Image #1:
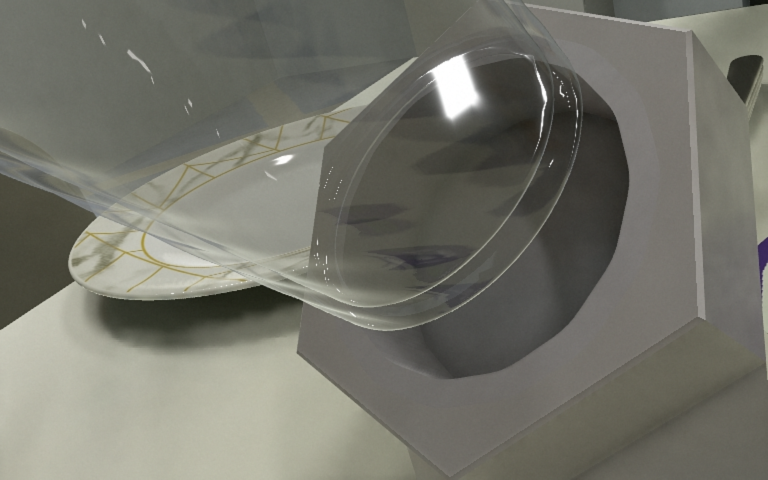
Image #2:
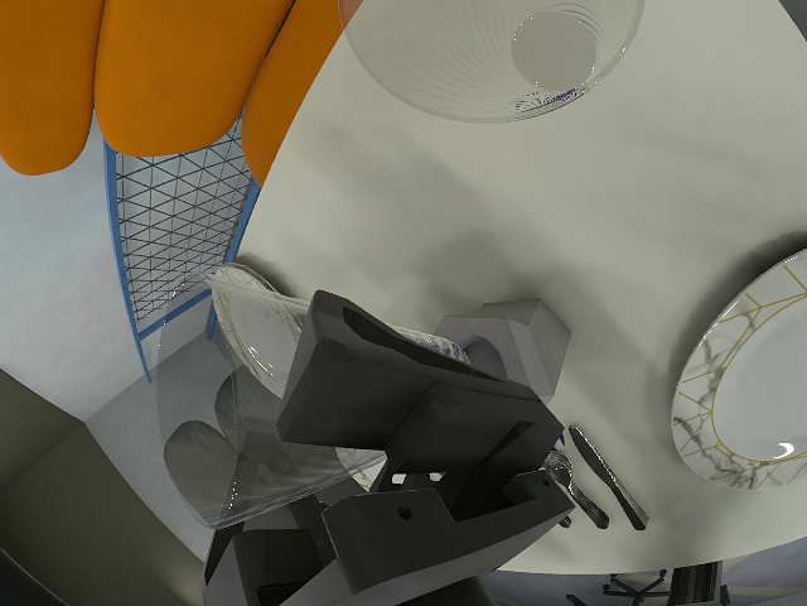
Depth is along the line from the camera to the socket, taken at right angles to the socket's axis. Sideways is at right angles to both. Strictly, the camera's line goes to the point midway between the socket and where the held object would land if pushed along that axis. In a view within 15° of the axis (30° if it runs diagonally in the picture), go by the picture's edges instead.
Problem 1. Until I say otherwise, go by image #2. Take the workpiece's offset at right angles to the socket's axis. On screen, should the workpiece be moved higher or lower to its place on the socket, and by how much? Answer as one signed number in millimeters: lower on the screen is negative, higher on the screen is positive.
+1.0 mm
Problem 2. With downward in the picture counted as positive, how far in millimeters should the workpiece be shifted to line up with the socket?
-1.0 mm
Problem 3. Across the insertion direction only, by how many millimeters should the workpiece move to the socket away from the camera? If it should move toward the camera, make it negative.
-7.9 mm
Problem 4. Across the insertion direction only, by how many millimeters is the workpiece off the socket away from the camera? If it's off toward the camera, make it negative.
+7.9 mm
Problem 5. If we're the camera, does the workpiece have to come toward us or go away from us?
toward us
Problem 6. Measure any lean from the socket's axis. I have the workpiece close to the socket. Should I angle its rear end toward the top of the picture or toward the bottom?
Top
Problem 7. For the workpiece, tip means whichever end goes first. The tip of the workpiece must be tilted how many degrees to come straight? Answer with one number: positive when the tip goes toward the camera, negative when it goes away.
+10°
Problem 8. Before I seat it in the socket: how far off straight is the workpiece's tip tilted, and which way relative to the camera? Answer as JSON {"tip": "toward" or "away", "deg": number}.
{"tip": "away", "deg": 10}
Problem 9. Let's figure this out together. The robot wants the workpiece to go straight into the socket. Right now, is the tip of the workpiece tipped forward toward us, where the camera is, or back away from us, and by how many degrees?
Back away from us, 10 degrees.
